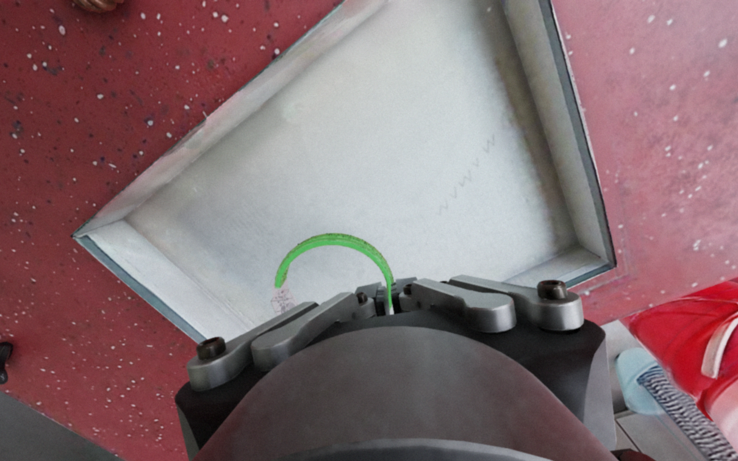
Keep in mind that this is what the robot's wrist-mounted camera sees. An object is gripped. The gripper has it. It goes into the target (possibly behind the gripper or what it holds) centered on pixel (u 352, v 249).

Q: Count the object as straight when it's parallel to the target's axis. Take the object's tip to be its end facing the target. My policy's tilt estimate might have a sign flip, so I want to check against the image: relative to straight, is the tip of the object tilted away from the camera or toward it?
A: The tip is tilted away from the camera.
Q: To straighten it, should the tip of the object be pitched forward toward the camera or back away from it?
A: The tip should be pitched forward toward the camera.
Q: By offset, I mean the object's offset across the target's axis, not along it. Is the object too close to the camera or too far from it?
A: Too far
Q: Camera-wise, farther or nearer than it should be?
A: Farther
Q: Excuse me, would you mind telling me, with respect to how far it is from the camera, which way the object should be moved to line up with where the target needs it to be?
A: Nearer the camera
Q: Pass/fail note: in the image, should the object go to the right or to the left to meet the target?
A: To the right
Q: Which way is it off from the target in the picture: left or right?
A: Left
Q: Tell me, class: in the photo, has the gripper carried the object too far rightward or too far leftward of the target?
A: It has carried it too far leftward.
